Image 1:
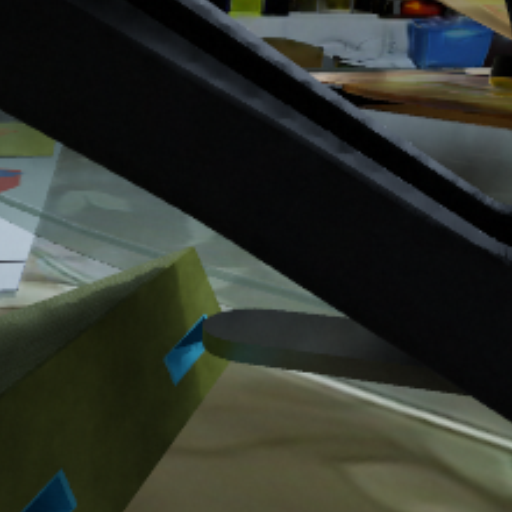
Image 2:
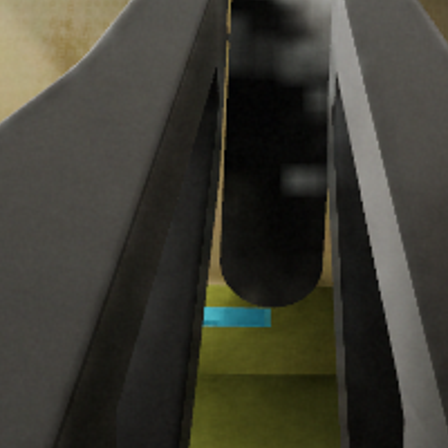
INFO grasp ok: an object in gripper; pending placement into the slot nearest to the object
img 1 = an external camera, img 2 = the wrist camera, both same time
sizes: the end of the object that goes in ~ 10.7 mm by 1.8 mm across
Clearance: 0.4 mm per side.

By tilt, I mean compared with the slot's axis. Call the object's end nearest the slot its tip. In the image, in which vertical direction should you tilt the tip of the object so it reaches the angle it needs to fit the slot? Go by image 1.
Down
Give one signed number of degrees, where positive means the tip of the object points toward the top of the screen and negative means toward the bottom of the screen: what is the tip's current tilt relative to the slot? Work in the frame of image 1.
22
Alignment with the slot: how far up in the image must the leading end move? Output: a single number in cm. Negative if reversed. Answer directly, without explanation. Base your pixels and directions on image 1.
-0.1
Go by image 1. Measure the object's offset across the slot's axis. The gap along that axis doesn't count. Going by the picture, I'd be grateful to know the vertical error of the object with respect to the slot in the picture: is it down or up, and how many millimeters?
Up, 1 mm
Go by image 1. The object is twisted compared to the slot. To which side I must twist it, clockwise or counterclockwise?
Counterclockwise
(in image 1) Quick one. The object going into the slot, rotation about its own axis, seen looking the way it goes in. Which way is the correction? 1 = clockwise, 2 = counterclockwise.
2
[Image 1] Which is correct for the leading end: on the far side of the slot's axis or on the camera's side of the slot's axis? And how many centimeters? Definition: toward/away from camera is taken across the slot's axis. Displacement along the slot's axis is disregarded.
0.7 cm to the camera's side
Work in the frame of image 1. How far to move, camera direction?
7 mm away from the camera.
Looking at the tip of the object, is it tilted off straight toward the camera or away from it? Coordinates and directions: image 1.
Toward
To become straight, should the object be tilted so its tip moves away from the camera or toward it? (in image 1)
It should be tilted so its tip moves away from the camera.
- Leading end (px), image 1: (206, 327)
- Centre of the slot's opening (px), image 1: (191, 347)
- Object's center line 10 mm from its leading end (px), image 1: (309, 340)
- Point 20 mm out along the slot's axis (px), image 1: (369, 293)
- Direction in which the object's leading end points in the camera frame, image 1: [-0.92, -0.03, 0.40]
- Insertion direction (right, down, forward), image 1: [-0.84, 0.36, 0.40]
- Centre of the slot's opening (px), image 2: (211, 316)
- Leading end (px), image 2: (269, 304)
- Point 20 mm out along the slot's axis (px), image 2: (208, 185)
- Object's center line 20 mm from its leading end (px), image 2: (277, 128)
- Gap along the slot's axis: 0.6 cm
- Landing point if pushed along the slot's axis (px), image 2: (269, 337)
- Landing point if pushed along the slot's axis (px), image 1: (157, 342)
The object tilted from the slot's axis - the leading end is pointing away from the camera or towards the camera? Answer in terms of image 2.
Towards
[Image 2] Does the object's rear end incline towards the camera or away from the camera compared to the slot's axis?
Away
